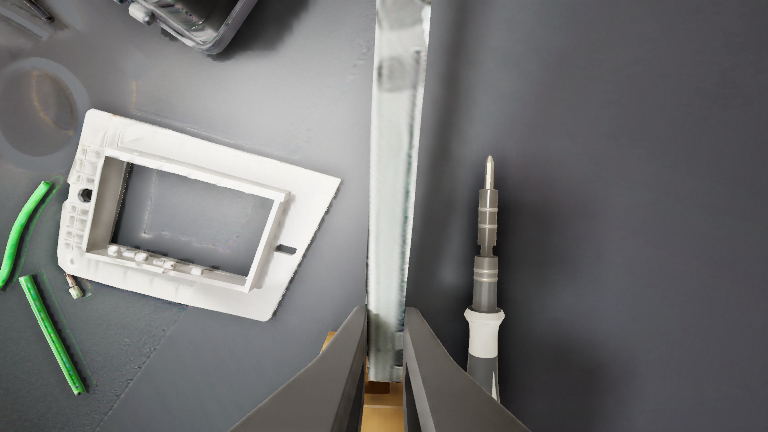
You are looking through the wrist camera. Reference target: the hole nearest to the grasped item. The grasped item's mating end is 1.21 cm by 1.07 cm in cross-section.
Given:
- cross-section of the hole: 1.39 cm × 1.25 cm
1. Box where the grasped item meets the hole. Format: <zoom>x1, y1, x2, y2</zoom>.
<zoom>260, 182, 510, 432</zoom>
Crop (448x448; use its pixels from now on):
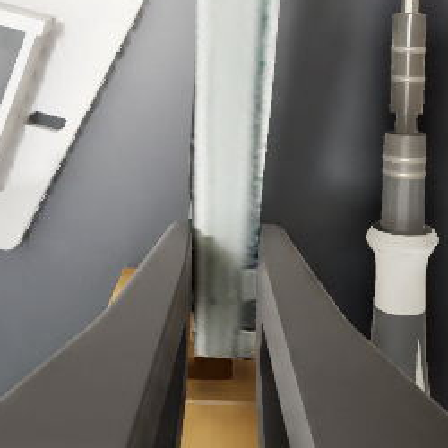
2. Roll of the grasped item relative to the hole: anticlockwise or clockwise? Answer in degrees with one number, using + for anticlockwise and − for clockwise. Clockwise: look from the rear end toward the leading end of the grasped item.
-1
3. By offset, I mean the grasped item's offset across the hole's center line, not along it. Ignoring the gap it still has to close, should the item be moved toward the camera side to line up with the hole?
No
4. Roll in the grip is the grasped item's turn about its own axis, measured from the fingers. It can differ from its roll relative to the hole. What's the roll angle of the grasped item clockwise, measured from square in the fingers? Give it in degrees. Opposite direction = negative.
2
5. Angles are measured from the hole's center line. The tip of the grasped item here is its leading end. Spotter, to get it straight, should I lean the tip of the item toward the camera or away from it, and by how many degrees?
Toward the camera, 19°
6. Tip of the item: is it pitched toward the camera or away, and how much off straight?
Away, 19°
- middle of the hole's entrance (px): (198, 359)
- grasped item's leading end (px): (224, 335)
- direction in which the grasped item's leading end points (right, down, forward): [-0.03, 0.92, 0.39]
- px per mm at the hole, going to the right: 5.7
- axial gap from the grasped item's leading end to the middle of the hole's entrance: 5.6 mm
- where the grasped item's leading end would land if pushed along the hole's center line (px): (223, 367)
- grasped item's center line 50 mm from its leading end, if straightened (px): (234, 46)
